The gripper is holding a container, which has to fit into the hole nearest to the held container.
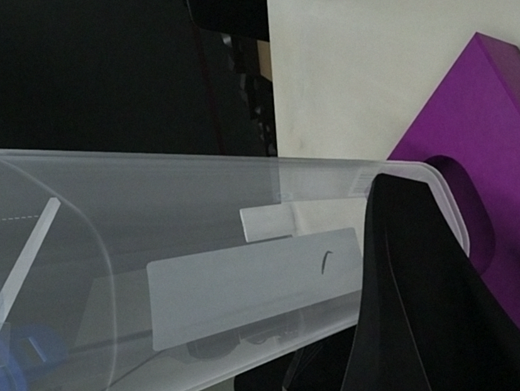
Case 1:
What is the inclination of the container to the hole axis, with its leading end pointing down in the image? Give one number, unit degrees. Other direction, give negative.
+2
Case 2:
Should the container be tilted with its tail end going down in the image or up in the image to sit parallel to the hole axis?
down
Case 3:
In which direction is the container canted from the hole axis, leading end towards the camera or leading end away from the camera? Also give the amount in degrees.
towards, 1°
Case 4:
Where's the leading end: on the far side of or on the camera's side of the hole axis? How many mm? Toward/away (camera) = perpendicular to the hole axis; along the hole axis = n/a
far side, 4.2 mm
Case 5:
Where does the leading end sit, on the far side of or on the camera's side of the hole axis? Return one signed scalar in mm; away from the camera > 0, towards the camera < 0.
+4.2
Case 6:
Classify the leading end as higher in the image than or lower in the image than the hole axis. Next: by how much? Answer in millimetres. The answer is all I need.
lower, 0.5 mm
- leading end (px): (420, 229)
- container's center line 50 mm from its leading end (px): (328, 247)
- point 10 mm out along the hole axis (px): (418, 229)
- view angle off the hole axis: 47°
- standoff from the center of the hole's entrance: 5.5 mm
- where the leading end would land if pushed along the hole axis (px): (428, 227)
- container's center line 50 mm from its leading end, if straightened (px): (329, 251)
